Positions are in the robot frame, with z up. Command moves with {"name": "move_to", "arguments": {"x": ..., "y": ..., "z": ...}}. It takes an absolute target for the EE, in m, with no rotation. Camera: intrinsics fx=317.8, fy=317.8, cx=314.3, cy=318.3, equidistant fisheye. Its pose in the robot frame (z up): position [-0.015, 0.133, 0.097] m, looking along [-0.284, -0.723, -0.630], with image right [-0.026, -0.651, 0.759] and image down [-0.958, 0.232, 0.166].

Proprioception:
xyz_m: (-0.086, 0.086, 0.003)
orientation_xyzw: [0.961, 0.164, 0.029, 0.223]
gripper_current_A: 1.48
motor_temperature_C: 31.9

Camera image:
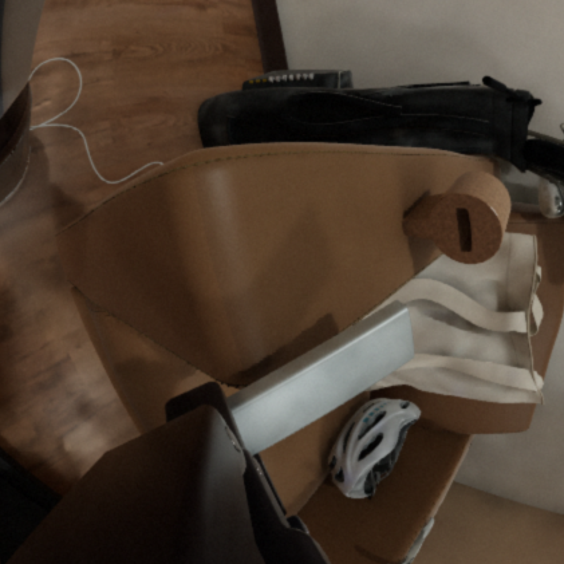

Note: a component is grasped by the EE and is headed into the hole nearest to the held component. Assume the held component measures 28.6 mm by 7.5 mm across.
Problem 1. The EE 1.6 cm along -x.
{"name": "move_to", "arguments": {"x": -0.102, "y": 0.086, "z": 0.003}}
